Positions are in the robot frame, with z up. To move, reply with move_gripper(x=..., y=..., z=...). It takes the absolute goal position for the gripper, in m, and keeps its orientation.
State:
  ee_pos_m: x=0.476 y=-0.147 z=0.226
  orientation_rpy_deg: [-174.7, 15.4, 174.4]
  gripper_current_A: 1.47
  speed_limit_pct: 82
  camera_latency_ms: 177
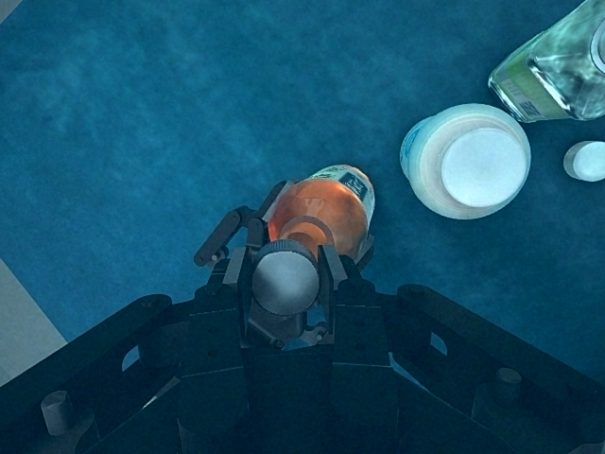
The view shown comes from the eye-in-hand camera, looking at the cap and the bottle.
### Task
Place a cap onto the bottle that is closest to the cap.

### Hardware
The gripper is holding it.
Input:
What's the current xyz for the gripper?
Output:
x=0.476 y=-0.147 z=0.226

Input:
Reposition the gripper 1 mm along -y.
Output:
move_gripper(x=0.476, y=-0.148, z=0.226)

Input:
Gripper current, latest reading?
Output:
1.47 A
